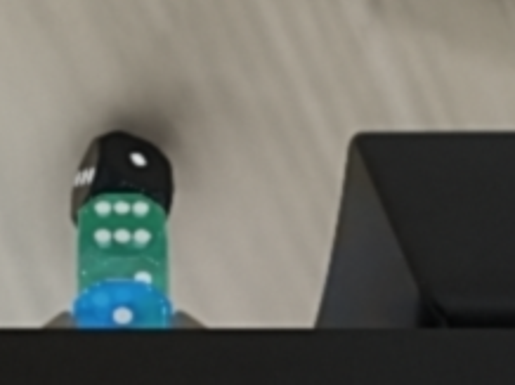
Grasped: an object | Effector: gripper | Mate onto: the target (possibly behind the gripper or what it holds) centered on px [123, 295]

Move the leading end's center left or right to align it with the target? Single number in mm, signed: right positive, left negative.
0
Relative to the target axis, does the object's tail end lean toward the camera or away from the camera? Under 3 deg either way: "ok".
ok
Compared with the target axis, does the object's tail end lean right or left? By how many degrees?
right, 0.2 deg
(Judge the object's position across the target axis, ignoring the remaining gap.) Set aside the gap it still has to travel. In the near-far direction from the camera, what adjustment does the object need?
Move it farther from the camera.
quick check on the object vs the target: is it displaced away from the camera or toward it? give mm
toward the camera, 2 mm
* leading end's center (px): (122, 316)
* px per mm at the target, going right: 6.7
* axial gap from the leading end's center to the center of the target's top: 5 mm
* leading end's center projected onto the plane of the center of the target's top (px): (121, 285)
